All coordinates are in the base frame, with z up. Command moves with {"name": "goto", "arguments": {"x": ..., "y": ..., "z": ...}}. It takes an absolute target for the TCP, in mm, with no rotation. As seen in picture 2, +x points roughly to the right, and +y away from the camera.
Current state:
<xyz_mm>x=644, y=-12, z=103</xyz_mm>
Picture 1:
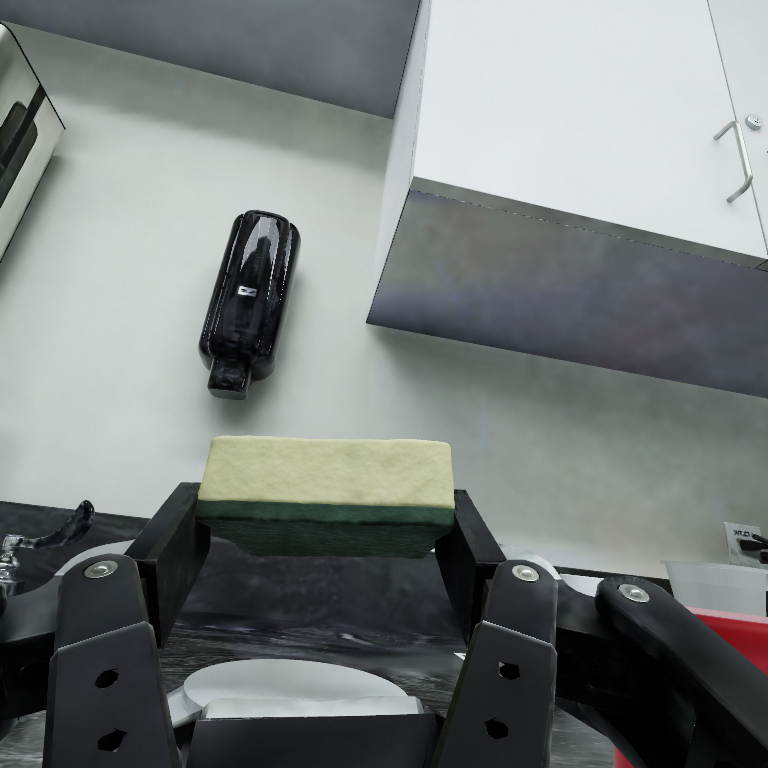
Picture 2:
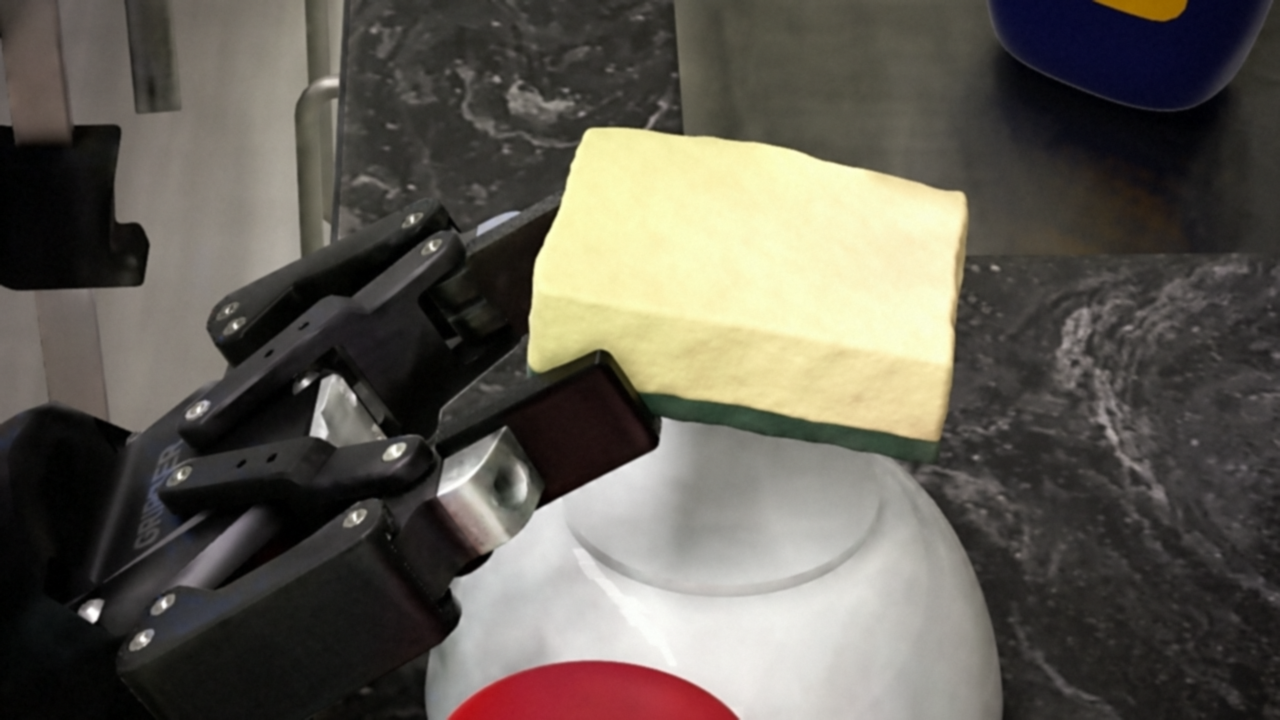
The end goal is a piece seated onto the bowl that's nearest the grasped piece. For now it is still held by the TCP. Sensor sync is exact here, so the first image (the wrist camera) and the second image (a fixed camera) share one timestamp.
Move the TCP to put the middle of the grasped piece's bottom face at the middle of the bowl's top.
{"name": "goto", "arguments": {"x": 640, "y": -10, "z": 65}}

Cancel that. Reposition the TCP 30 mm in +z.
{"name": "goto", "arguments": {"x": 644, "y": -12, "z": 133}}
